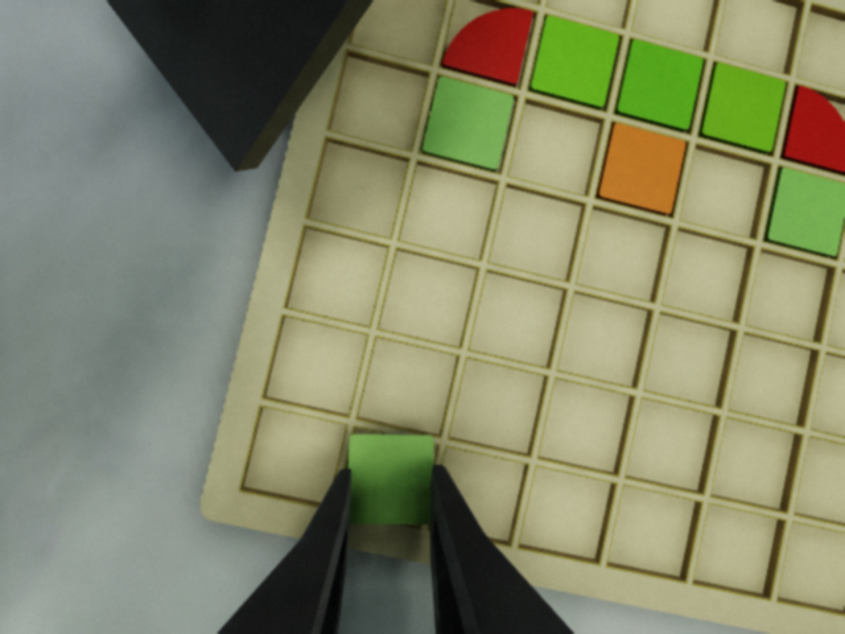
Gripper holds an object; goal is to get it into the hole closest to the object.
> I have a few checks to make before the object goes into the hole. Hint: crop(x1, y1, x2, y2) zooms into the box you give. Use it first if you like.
crop(270, 370, 490, 590)
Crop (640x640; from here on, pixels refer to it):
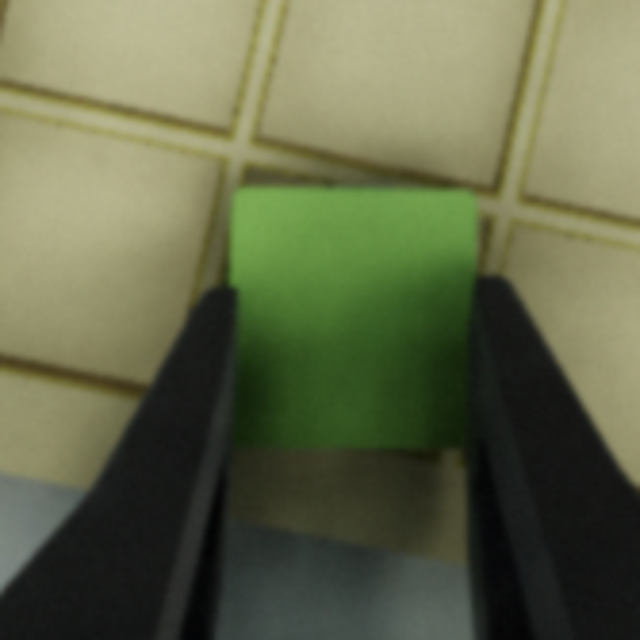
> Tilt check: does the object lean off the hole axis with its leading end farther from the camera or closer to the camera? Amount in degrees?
farther, 10°
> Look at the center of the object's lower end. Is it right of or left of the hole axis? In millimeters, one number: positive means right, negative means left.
1
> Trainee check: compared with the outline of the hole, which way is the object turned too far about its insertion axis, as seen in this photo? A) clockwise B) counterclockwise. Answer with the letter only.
B
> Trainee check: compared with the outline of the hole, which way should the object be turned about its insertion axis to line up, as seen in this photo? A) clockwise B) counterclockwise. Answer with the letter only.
A
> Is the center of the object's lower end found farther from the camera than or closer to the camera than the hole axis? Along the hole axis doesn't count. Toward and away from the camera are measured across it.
closer
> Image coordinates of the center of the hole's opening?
(343, 311)
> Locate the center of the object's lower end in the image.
(353, 311)
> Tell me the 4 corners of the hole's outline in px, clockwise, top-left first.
(248, 166), (491, 218), (437, 456), (192, 406)
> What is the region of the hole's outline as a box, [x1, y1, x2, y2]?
[192, 166, 491, 456]
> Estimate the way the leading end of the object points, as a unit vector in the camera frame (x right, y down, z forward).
[-0.02, 0.19, 0.98]
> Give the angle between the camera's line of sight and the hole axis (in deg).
17°
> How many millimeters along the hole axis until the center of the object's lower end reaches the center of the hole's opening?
6 mm
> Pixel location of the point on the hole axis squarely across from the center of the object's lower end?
(343, 329)
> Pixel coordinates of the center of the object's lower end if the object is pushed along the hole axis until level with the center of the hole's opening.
(353, 294)
